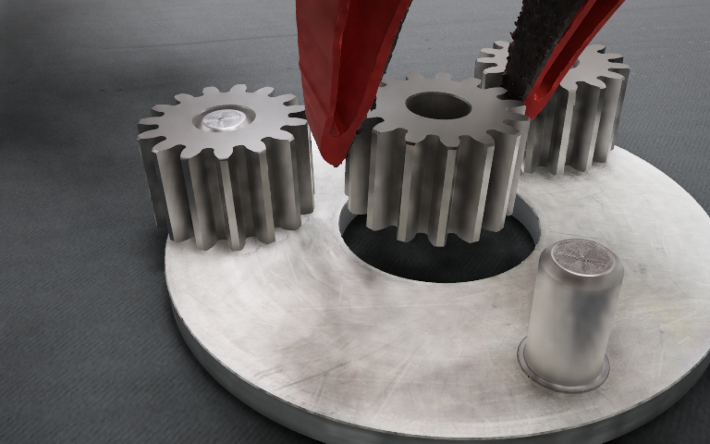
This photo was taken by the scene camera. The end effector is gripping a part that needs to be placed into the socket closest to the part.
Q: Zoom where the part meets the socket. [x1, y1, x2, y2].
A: [240, 84, 600, 444]
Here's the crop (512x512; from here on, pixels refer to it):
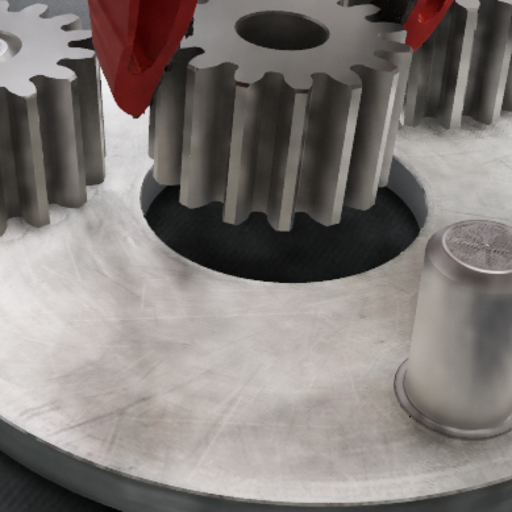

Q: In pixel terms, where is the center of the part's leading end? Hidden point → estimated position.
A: (266, 162)

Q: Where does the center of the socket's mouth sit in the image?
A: (281, 193)

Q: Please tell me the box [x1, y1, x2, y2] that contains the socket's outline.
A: [141, 124, 426, 281]

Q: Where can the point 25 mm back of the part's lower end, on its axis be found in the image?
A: (281, 33)

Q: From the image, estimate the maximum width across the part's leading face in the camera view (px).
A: 238 px

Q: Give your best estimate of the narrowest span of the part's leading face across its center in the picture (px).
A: 124 px

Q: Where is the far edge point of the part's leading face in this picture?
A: (270, 106)

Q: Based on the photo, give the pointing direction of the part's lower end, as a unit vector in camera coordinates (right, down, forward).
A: [-0.04, 0.83, 0.55]

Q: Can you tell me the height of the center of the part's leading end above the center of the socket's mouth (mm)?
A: 5 mm

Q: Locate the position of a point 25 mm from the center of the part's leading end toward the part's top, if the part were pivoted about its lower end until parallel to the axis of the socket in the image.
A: (272, 33)

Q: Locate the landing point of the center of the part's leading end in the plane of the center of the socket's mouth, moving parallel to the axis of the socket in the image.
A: (265, 188)

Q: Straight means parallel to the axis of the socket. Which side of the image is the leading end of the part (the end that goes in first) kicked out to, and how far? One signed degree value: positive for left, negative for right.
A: 4°

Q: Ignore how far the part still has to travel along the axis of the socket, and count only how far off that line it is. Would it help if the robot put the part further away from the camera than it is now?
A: No

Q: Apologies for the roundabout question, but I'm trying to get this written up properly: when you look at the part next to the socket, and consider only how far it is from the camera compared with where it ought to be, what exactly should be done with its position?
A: Move it closer to the camera

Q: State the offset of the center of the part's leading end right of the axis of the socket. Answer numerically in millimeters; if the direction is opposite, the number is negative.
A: -3
